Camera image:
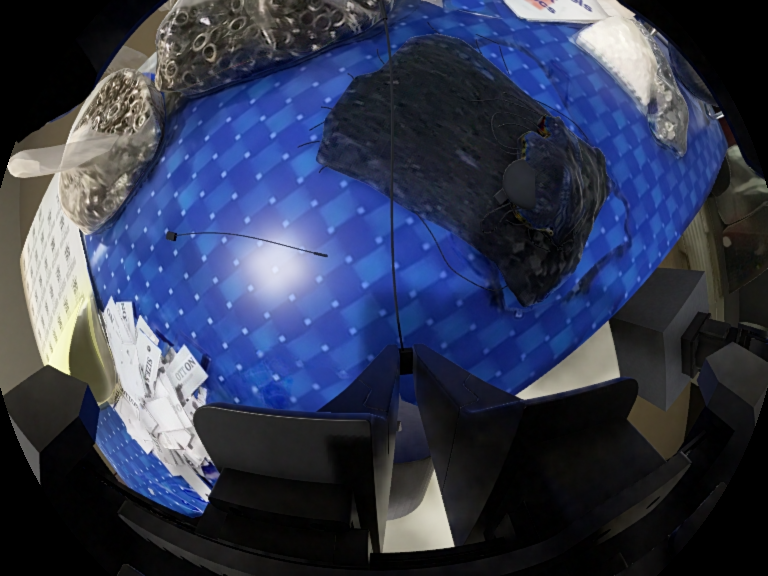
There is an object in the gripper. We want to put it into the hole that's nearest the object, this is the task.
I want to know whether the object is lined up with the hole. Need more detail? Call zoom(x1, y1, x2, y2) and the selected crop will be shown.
zoom(300, 270, 490, 460)
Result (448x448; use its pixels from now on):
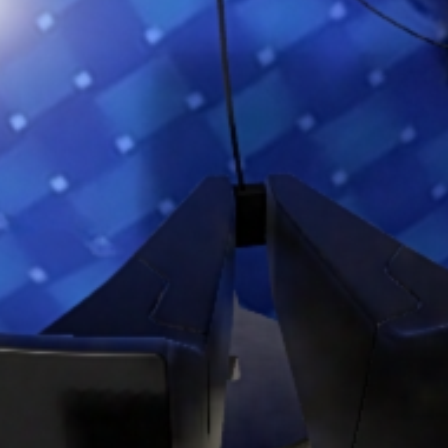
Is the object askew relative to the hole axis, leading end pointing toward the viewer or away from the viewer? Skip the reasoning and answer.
away
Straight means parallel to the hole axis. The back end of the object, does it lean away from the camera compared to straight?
No
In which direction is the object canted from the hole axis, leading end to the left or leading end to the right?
right
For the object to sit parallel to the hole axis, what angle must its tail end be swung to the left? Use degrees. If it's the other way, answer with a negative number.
-8
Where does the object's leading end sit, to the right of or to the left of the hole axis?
right
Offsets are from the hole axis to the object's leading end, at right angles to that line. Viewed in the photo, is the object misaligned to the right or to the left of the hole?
Right
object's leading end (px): (247, 242)
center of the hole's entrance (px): (204, 364)
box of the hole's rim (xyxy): [169, 349, 239, 380]
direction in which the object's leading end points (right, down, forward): [0.02, 0.95, 0.32]
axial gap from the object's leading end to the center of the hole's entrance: 26.2 mm
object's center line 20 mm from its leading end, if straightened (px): (268, 131)
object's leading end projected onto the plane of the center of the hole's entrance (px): (221, 366)
